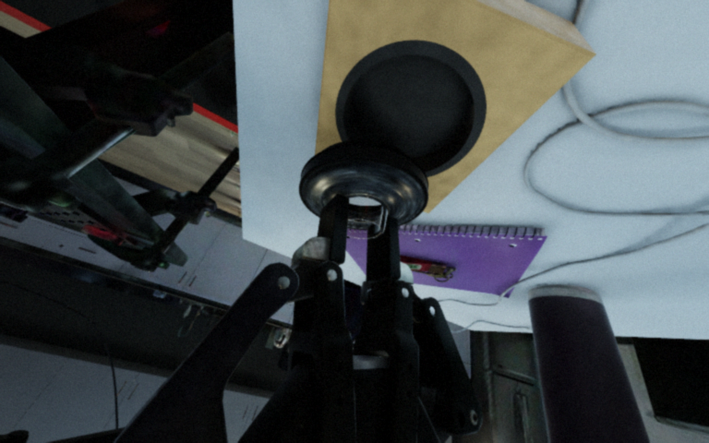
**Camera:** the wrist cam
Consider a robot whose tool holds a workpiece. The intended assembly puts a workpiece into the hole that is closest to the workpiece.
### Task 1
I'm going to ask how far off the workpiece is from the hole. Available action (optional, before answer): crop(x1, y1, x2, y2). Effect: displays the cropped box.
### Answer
crop(200, 0, 530, 330)
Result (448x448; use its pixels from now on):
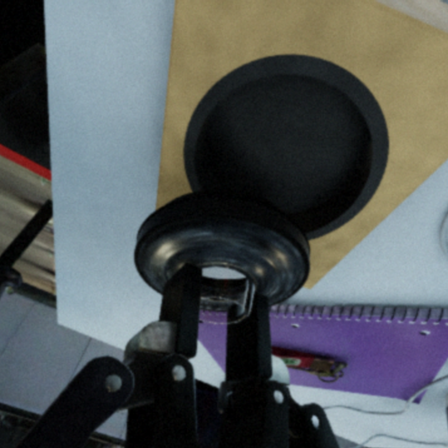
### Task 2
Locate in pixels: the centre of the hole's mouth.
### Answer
(275, 174)
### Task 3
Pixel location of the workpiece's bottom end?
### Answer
(222, 247)
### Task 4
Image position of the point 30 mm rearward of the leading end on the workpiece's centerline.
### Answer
(217, 304)
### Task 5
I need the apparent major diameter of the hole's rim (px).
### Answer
179 px
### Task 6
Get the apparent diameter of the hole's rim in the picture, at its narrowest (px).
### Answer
161 px
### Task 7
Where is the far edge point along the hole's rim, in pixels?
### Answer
(256, 233)
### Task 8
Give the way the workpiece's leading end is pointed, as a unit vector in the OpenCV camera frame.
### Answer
[0.09, -0.88, 0.46]
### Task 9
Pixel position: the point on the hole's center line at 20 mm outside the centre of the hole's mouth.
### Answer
(269, 202)
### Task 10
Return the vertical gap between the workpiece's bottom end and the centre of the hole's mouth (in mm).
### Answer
32.5 mm
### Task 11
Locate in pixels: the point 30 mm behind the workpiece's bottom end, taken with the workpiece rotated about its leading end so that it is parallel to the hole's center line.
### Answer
(206, 299)
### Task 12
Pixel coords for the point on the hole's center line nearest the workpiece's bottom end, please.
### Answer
(265, 222)
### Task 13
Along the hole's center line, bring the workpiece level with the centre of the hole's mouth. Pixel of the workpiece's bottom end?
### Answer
(236, 203)
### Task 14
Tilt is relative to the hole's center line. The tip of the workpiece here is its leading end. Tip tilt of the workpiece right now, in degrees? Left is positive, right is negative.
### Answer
+10°
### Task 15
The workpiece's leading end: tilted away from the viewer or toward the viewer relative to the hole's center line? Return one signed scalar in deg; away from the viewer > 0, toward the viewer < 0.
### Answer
-4
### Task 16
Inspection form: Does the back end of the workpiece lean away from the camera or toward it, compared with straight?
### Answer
The back end leans 4° away from the camera.
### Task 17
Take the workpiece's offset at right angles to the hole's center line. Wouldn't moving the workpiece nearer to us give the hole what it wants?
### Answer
Yes
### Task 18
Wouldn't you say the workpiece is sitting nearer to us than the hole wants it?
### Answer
No
